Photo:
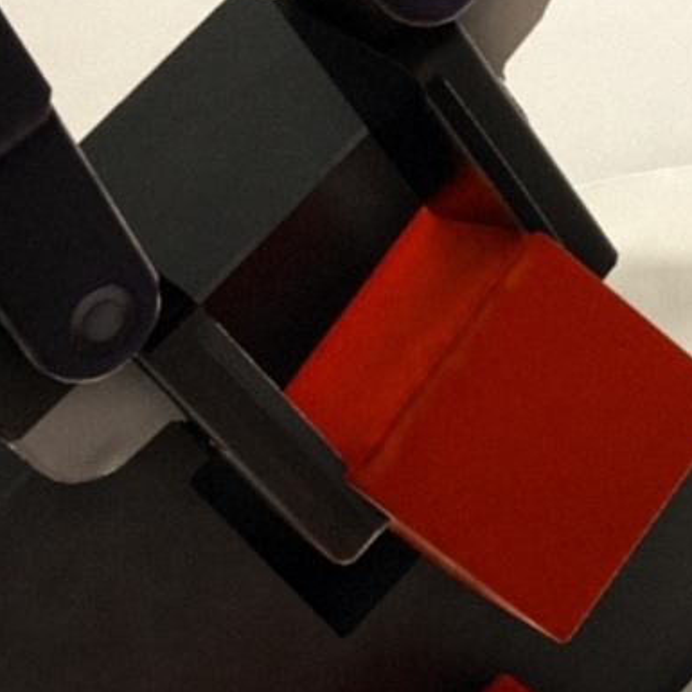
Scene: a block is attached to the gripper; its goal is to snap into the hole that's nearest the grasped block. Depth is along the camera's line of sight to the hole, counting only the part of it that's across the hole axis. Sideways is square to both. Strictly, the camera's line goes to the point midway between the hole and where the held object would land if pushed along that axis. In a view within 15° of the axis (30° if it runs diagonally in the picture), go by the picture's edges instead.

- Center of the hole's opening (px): (365, 458)
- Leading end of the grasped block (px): (443, 390)
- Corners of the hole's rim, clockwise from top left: (389, 270), (530, 438), (343, 641), (186, 481)
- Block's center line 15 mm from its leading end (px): (497, 414)
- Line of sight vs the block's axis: 22 degrees
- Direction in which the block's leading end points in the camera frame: [-0.42, -0.09, 0.90]
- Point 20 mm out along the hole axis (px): (464, 527)
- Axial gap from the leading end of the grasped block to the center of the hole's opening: 11.4 mm
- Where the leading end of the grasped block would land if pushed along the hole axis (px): (387, 355)
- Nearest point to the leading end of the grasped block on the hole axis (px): (420, 496)
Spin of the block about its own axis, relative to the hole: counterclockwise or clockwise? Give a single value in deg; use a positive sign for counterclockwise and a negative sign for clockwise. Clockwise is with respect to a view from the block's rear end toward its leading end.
8
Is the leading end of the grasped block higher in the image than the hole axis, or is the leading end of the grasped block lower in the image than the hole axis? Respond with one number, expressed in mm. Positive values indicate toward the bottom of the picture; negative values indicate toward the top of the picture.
-10.3
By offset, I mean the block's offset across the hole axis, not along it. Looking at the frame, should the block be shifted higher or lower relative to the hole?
Lower
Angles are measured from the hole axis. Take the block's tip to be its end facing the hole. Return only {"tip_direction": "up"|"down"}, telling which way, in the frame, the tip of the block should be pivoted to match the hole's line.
{"tip_direction": "up"}
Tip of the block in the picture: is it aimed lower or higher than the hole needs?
lower
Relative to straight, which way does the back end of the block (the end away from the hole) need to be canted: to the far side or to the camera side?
Far side
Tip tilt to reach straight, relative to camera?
15° toward the camera.
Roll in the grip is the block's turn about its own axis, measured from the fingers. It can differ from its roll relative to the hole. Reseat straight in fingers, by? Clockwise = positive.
+7°
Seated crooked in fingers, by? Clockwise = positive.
-7°
